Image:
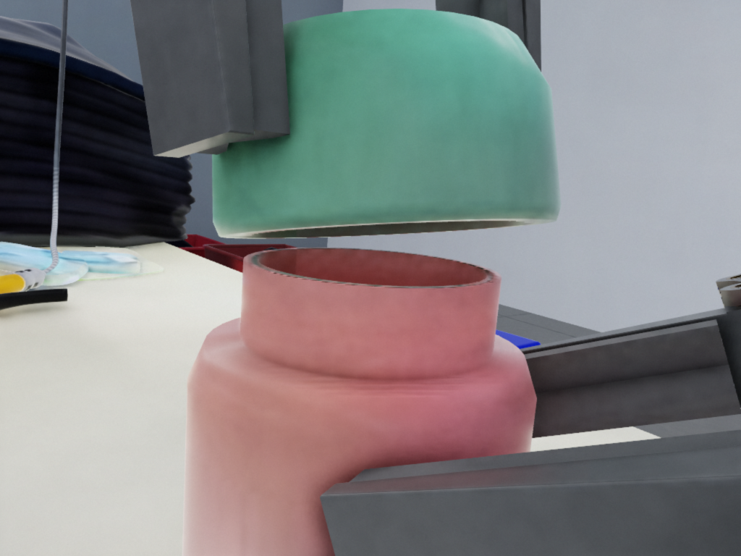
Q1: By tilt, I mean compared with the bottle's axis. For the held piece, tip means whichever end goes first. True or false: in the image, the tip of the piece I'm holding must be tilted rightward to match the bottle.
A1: False

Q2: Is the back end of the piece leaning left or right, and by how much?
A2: Left, 7°

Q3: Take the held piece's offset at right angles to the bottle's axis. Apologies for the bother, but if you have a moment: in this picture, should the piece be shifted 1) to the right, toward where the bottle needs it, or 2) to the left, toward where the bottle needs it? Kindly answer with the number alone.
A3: 2

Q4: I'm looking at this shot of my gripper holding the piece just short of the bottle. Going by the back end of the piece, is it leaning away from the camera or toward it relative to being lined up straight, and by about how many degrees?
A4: Away from the camera, 7°

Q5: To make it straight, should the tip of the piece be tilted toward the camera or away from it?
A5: The tip should be tilted 7° away from the camera.

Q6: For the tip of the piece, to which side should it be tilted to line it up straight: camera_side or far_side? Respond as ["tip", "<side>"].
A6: ["tip", "far_side"]
